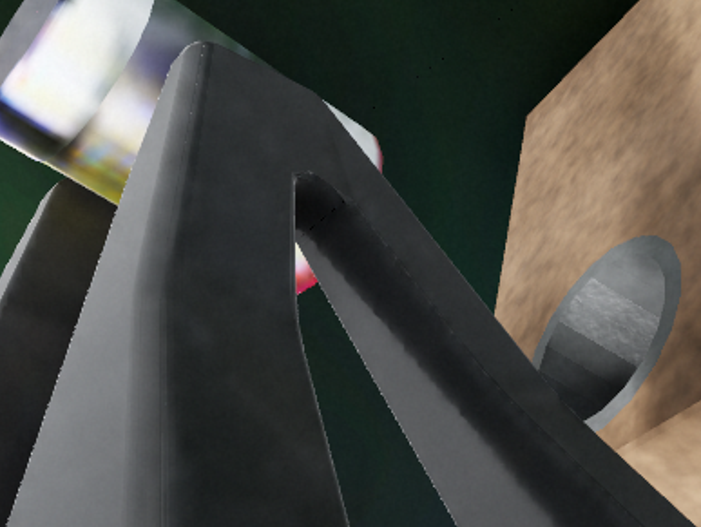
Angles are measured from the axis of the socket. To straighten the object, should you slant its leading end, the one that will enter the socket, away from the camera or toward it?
toward

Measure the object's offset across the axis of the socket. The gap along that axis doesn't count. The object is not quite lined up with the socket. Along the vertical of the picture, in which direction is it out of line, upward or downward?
Downward

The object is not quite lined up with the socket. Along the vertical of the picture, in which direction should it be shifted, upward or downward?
Upward
